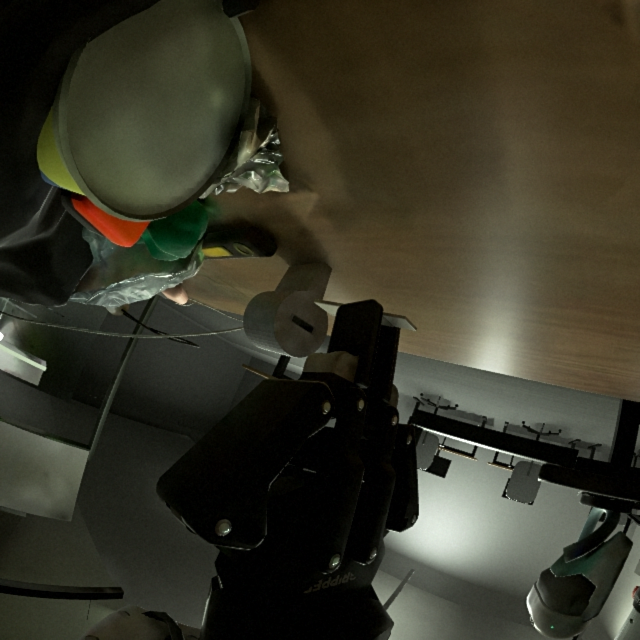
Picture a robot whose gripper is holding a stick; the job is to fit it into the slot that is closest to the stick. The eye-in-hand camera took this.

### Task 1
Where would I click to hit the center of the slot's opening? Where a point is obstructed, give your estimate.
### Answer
(303, 324)
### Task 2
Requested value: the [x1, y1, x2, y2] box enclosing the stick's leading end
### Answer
[312, 298, 332, 315]
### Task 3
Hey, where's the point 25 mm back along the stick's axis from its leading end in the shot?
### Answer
(357, 313)
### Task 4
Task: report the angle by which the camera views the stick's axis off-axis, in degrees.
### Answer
42
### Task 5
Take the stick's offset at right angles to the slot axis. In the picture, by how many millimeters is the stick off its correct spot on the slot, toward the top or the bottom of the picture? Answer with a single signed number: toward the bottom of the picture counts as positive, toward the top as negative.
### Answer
-11 mm
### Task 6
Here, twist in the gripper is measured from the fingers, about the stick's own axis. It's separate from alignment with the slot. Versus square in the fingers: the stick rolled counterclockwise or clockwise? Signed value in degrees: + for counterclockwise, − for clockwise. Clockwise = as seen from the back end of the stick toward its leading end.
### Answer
1
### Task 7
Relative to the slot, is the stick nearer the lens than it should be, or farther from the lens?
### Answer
Nearer
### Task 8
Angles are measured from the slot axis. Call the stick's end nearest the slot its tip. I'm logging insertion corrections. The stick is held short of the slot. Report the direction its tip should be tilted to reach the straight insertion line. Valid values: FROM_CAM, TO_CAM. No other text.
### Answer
FROM_CAM
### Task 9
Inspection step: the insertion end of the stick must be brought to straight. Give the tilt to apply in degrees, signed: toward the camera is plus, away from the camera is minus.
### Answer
-2°
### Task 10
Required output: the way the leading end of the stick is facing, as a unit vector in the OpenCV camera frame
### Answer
[-0.65, -0.16, 0.75]
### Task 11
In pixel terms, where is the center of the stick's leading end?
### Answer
(323, 307)
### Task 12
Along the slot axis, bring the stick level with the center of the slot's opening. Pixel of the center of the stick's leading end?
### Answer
(295, 305)
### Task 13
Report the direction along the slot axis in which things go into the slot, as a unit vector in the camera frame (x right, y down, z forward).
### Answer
[-0.64, -0.06, 0.77]
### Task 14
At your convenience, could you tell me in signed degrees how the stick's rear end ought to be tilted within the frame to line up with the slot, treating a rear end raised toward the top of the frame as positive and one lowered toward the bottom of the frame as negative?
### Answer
+5°
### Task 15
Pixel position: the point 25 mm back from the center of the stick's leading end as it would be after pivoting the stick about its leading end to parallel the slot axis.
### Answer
(357, 308)
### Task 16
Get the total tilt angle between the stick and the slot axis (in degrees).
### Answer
6
